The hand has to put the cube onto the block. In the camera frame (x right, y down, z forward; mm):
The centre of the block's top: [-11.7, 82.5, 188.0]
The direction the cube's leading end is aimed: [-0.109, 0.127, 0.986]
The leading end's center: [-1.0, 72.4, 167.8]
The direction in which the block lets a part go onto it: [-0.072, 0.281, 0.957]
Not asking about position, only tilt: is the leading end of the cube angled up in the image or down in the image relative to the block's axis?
up

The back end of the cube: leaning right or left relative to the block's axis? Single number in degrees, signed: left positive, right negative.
-2

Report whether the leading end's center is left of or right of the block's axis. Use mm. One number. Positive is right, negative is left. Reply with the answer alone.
9

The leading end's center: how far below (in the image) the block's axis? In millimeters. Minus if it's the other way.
-4
